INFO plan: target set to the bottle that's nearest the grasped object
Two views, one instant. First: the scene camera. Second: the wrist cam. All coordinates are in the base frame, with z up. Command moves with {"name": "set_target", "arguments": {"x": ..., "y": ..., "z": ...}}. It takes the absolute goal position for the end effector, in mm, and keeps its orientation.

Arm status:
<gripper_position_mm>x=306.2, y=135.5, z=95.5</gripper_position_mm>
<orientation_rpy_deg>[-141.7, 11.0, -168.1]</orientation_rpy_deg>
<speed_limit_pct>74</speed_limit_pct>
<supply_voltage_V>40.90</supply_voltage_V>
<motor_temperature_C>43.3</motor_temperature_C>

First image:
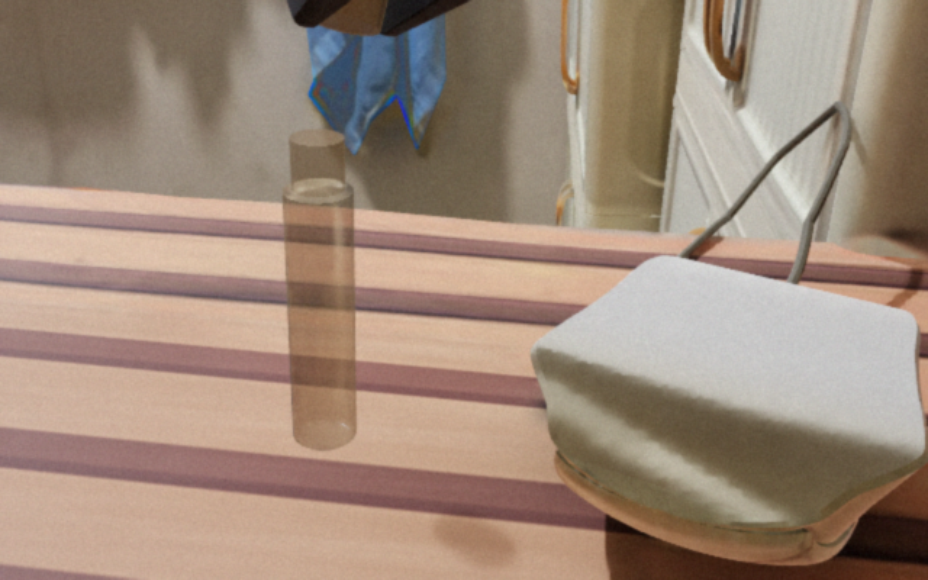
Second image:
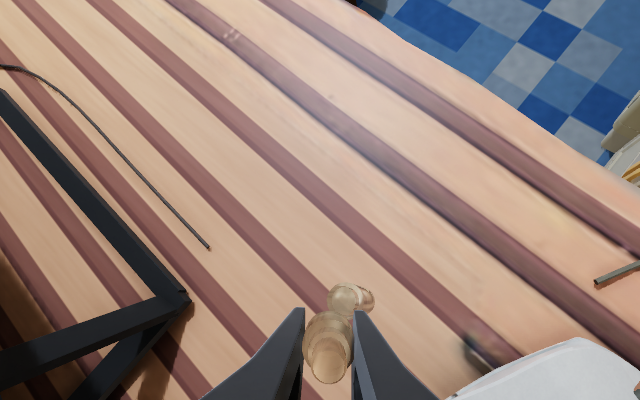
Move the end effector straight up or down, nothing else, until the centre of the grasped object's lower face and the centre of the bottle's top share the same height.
{"name": "set_target", "arguments": {"x": 306.2, "y": 135.5, "z": 71.9}}
